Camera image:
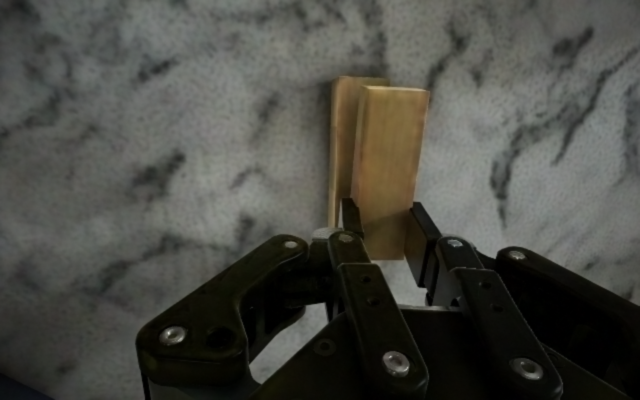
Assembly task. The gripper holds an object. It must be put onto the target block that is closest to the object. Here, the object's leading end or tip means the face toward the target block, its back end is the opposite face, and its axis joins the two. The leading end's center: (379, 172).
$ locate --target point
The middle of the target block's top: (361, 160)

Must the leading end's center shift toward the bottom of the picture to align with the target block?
No

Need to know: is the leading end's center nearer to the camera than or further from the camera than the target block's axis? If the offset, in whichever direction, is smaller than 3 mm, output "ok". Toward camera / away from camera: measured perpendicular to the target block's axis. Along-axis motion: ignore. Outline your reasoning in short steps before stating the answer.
Leading end at (379, 172), target block at (361, 160)
Gap along the axis ≈ 8.2 mm
Pushed straight on, it lands at (373, 169)
Its miss has a component of 14.0 px further from the camera
Scale that way ≈ 2.02 px/mm
Offset = 14.0 / 2.02 = 6.9 mm
So: Further

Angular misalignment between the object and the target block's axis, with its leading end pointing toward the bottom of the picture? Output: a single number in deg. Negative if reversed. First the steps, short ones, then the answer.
Leading end at (379, 172)
10 mm back along its center line: (385, 179)
If it were straight, that would be at (387, 175)
The difference has a component of 4.2 px toward the bottom of the picture
At about 2.38 px/mm, that's 4.2 / 2.38 = 1.8 mm
Its back end leans asin(1.8 / 10) = 10° that way, so its leading end points toward the top of the picture
So: -10

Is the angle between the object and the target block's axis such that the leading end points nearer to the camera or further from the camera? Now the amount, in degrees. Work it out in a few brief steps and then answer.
Leading end at (379, 172)
10 mm back along its center line: (385, 179)
If it were straight, that would be at (387, 175)
The difference has a component of 0.4 px nearer to the camera
At about 2.2 px/mm, that's 0.4 / 2.2 = 0.2 mm
Its back end leans asin(0.2 / 10) = 1° that way, so its leading end points further from the camera
So: Further, 1 degree

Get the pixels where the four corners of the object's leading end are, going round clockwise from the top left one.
(359, 85), (417, 87), (395, 245), (345, 245)

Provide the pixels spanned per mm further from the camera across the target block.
2.0

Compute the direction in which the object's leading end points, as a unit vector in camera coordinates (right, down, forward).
[-0.10, -0.37, 0.92]

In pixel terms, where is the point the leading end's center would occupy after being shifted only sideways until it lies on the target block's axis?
(367, 162)
